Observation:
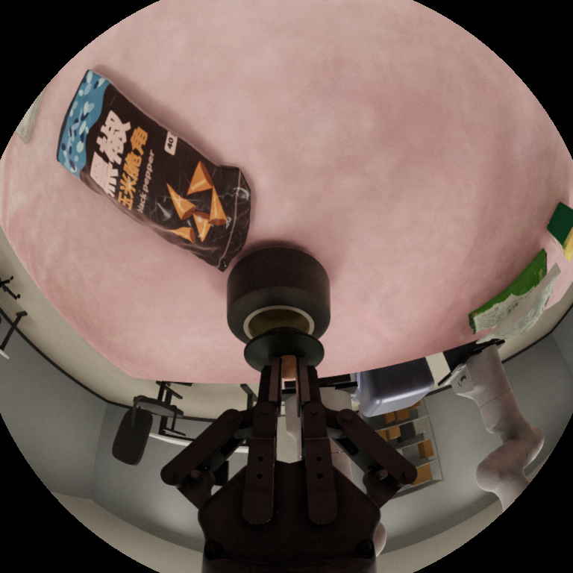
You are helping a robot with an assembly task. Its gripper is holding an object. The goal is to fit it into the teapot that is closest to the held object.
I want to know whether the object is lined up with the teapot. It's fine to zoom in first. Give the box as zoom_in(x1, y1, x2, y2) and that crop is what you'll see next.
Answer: zoom_in(220, 250, 350, 380)
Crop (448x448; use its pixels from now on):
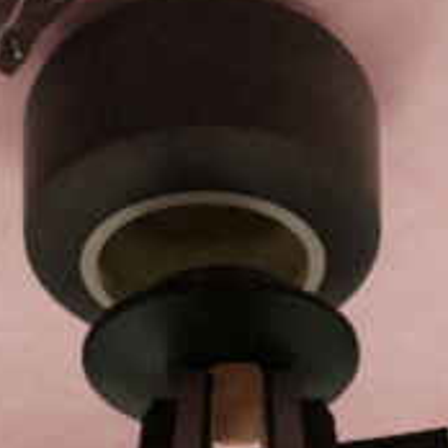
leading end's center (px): (220, 324)
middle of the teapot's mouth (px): (203, 274)
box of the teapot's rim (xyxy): [96, 204, 308, 329]
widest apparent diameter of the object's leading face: 185 px
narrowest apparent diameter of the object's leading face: 110 px
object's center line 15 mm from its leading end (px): (221, 379)
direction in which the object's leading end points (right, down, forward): [-0.02, -0.62, 0.79]
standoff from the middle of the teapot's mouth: 13.6 mm
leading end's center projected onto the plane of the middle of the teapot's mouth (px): (218, 275)

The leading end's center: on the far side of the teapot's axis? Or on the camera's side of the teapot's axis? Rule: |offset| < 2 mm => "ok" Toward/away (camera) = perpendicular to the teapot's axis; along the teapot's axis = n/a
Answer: ok

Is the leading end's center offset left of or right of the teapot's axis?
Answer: right

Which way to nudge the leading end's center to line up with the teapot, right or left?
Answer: left

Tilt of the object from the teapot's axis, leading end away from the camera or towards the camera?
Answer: away

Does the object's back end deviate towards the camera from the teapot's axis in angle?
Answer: yes
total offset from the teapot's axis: 3.8 mm
